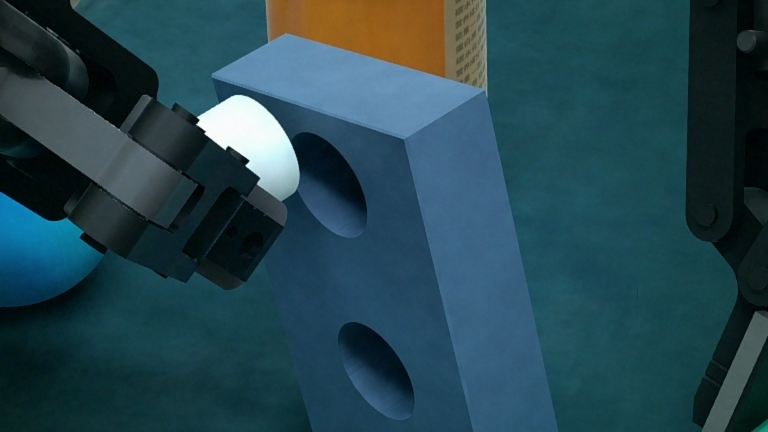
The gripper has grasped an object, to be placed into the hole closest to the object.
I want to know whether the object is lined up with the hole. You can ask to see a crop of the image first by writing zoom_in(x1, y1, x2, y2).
zoom_in(110, 0, 500, 390)
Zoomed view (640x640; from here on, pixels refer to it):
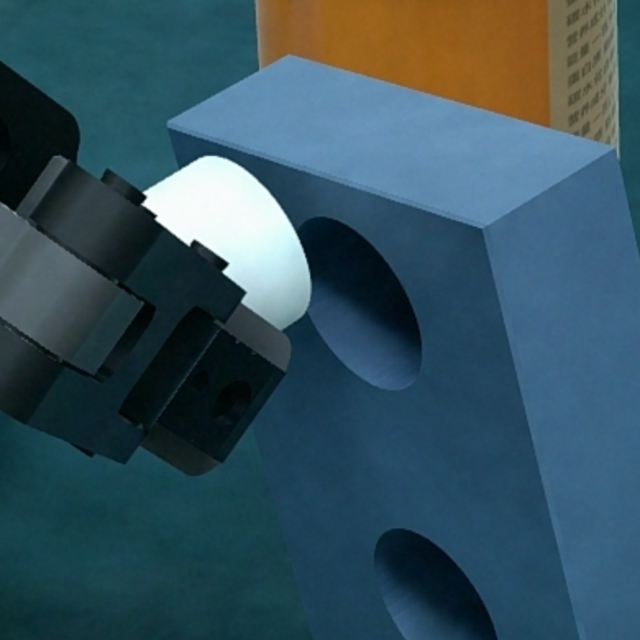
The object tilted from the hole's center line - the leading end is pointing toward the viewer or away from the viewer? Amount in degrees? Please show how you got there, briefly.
If it were straight, the object would be seen about 62° from end-on
It's seen about 62° from end-on
Its back end leans 62 - 62 = 0°
So: 0°
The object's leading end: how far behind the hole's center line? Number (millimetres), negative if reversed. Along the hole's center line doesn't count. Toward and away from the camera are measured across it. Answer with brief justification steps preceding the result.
Leading end at [248, 239], hole at [356, 304]
Gap along the axis ≈ 6.5 mm
Pushed straight in, it lands at [285, 217]
Its miss has a component of 16.1 px away from the viewer
Scale that way ≈ 3.66 px/mm
Offset = 16.1 / 3.66 = 4.4 mm
So: 4.4
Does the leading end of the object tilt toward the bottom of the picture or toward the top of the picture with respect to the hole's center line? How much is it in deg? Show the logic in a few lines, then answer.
Leading end at [248, 239]
10 mm back along its center line: [191, 274]
If it were straight, that would be at [191, 272]
The difference has a component of 1.9 px toward the bottom of the picture
At about 7.61 px/mm, that's 1.9 / 7.61 = 0.2 mm
Its back end leans asin(0.2 / 10) = 1° that way, so its leading end points toward the top of the picture
So: up, 1°
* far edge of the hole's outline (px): [315, 326]
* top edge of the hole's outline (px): [306, 220]
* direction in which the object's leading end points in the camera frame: [0.72, -0.49, 0.49]
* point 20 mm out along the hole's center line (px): [241, 373]
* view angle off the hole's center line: 61°
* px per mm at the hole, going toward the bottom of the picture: 7.5
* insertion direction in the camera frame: [0.73, -0.46, 0.50]
